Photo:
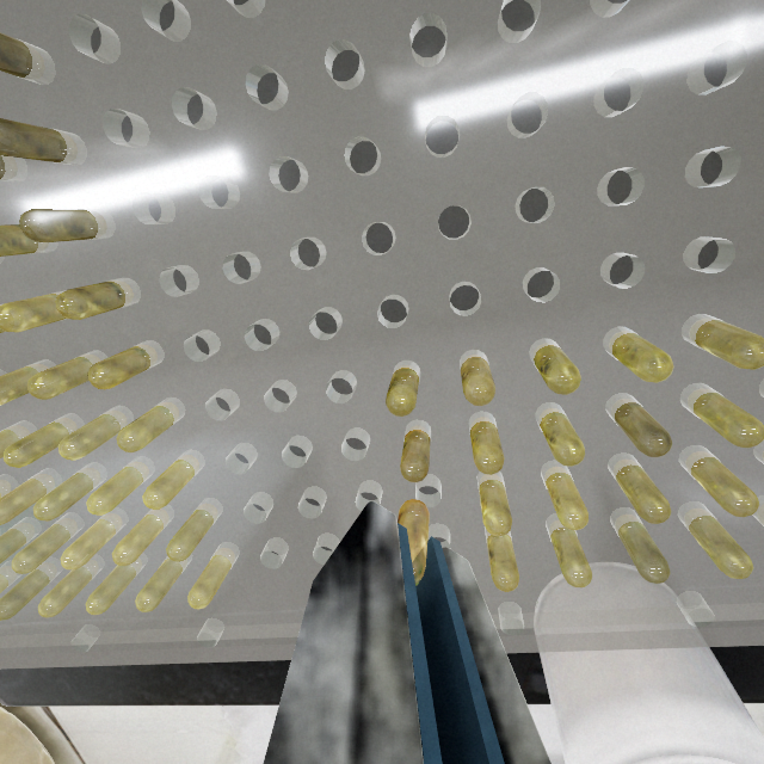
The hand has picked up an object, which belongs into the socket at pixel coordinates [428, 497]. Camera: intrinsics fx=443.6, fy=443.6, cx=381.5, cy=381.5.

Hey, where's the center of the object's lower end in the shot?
x=414, y=504
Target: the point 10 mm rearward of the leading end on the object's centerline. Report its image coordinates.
x=411, y=541
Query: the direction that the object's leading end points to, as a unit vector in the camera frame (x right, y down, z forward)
[0.13, -0.41, 0.90]
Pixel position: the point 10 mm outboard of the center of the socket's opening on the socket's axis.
x=426, y=523
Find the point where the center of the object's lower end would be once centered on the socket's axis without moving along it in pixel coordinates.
x=425, y=545
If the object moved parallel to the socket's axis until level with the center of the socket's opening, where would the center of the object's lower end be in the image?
x=418, y=460
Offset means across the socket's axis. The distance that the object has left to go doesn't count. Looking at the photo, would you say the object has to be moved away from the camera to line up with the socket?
Yes
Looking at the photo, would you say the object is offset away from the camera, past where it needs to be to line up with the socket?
No
